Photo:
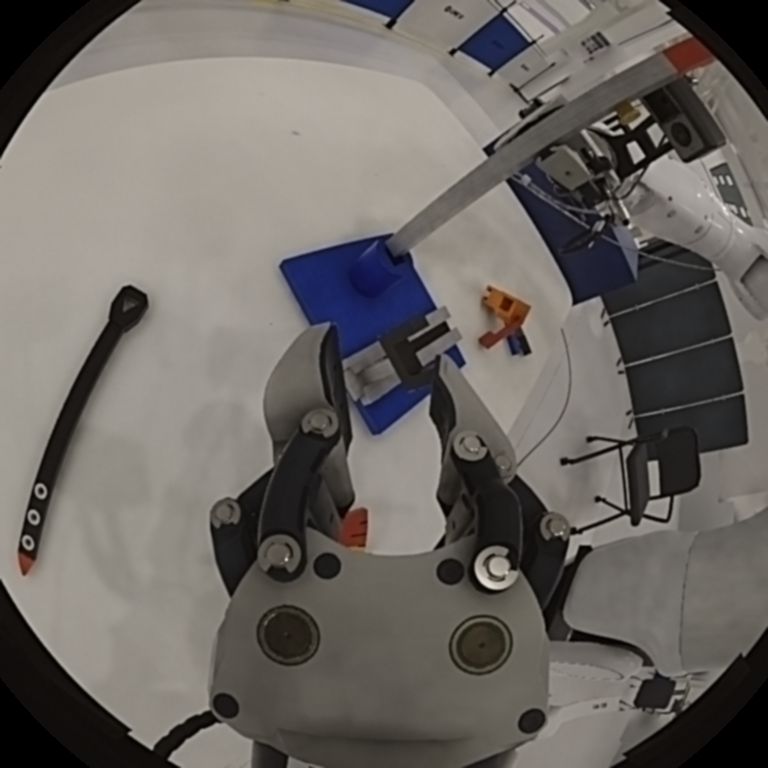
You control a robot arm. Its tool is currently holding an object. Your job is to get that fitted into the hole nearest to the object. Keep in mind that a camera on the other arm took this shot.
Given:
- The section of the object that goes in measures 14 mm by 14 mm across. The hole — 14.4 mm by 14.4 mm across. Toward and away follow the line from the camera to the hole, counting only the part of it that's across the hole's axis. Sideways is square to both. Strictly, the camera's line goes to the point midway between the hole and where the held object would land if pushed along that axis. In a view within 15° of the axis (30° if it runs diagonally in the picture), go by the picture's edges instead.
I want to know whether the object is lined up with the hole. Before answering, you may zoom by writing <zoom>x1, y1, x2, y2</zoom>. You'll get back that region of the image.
<zoom>360, 210, 460, 310</zoom>
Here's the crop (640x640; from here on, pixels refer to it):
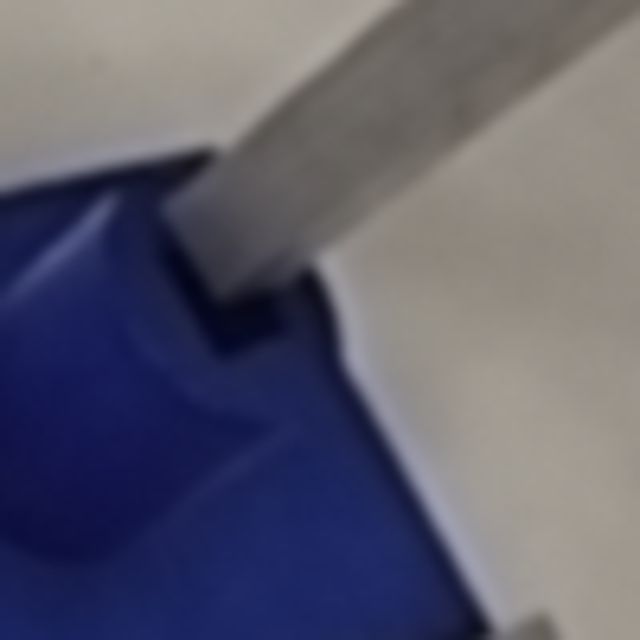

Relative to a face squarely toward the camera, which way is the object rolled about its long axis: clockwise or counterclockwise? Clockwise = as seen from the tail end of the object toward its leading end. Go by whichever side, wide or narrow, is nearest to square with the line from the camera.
Clockwise

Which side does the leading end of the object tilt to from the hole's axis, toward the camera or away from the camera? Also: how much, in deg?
Toward, 2°

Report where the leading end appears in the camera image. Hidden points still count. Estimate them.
[222, 246]

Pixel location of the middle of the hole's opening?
[229, 293]

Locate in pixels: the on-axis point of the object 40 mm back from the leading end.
[448, 61]

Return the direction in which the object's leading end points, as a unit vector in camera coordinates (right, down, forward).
[-0.59, 0.25, 0.77]

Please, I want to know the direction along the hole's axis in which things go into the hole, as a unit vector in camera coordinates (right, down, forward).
[-0.58, 0.22, 0.79]

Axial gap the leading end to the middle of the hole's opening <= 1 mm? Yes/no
Yes

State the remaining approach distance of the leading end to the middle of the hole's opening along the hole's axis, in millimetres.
0.9 mm

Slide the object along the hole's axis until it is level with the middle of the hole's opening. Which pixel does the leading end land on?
[218, 250]

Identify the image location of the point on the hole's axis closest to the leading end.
[233, 289]
